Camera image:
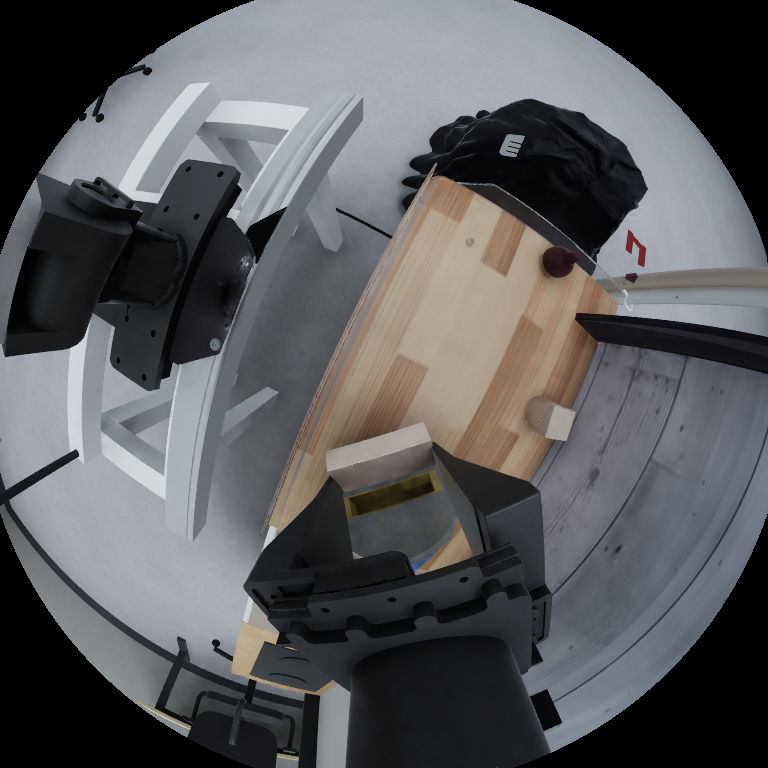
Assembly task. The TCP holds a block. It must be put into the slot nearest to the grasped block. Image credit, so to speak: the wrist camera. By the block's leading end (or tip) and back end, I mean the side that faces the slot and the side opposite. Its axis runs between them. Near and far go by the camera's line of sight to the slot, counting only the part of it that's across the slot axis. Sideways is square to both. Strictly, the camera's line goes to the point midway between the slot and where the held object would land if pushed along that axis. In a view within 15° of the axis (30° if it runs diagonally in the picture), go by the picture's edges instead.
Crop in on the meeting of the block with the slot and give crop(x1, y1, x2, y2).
crop(320, 380, 500, 560)
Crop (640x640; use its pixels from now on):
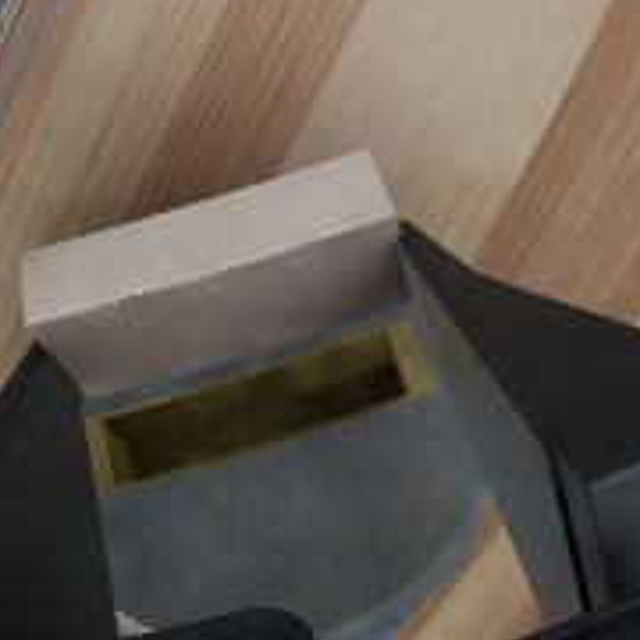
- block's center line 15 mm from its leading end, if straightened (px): [221, 285]
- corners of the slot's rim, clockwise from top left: [101, 419], [387, 329], [411, 394], [114, 486]

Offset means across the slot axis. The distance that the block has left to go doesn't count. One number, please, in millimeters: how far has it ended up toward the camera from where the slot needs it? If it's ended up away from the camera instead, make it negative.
-4.2 mm

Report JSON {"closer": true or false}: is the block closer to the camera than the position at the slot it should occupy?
{"closer": false}
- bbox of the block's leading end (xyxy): [77, 240, 415, 402]
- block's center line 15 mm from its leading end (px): [220, 281]
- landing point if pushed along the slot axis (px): [269, 379]

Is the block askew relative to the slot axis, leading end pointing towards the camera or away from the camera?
towards

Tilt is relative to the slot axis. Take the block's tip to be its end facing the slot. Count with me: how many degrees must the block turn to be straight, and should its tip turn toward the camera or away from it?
3 degrees, away from the camera.
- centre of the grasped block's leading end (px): [240, 323]

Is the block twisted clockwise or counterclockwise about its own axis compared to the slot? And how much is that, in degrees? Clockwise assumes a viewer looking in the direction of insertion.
1 degree clockwise

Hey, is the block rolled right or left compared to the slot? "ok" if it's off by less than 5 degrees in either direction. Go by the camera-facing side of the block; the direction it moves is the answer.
ok
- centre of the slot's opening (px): [252, 410]
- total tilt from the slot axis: 3 degrees
